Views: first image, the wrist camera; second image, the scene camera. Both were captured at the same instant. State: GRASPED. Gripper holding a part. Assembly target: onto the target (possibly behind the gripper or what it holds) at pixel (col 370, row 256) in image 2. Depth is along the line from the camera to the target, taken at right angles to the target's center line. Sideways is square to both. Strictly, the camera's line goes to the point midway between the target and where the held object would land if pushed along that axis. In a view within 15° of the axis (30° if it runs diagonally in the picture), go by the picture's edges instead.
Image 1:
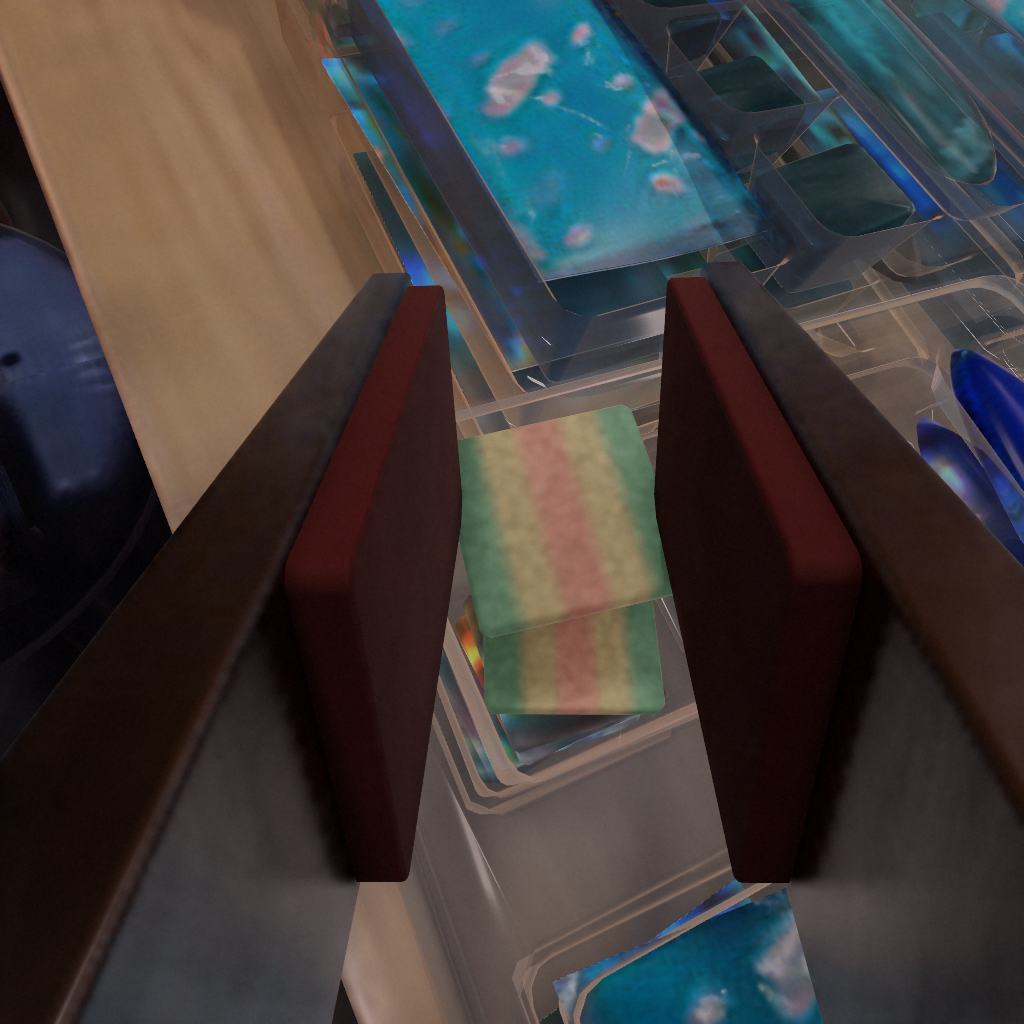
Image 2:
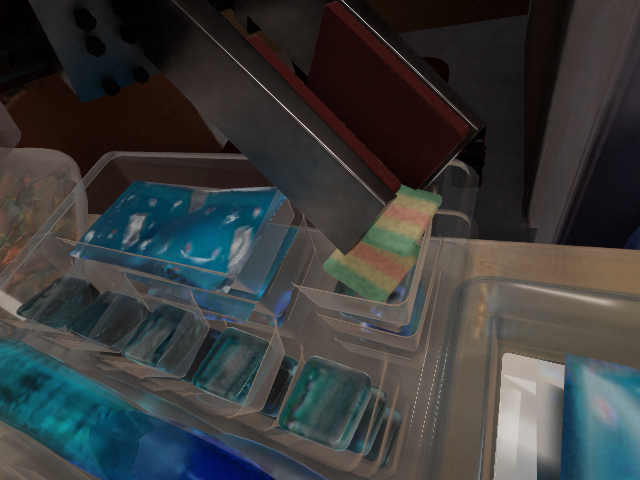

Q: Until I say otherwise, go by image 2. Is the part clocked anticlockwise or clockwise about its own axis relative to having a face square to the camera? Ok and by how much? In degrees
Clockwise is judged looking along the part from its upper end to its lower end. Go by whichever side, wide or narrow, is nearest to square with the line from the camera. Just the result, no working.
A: 27° clockwise
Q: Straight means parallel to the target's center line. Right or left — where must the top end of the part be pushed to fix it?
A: It must be pushed to the left.
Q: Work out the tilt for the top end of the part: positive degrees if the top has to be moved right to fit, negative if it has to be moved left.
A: -10°
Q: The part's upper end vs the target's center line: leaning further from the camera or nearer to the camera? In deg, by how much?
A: 6° further
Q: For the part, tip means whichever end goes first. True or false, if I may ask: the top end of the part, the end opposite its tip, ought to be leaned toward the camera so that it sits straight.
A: True
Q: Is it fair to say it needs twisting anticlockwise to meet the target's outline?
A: No
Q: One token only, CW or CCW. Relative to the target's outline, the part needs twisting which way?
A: CW
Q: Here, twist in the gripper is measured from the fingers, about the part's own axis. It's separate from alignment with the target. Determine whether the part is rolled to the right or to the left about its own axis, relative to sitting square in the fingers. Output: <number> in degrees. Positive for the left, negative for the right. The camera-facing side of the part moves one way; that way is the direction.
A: -13
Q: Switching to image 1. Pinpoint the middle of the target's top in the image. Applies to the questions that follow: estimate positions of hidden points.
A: x=572, y=618
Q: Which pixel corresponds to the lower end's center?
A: x=560, y=521
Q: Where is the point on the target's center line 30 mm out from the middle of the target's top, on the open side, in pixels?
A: x=652, y=498
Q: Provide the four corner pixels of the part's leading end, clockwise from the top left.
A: x=441, y=456, x=627, y=415, x=692, y=593, x=482, y=642
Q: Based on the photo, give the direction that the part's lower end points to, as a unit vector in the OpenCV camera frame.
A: [0.04, 0.48, 0.88]
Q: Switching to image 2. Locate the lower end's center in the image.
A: x=384, y=216
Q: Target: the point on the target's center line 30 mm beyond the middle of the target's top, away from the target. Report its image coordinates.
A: x=345, y=185
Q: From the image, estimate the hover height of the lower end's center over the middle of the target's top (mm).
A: 16.1
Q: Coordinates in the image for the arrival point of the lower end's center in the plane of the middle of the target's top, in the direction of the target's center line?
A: x=393, y=251
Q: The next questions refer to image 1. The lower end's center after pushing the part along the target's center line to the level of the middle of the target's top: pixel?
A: x=531, y=581
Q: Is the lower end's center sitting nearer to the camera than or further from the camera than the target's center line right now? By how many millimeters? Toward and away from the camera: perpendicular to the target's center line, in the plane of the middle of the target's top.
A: 1.5 mm further
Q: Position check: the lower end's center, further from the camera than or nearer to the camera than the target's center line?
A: Further
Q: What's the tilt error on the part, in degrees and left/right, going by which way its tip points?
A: 11° right
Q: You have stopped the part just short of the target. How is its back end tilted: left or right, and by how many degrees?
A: Left, 11°
